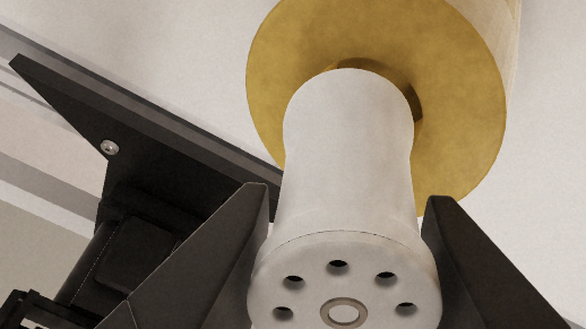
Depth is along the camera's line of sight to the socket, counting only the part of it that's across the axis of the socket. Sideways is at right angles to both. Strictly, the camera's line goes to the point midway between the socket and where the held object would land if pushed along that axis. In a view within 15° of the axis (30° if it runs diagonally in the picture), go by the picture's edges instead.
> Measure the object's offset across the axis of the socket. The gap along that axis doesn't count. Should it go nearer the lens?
No

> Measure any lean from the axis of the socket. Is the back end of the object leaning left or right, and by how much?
Right, 16°
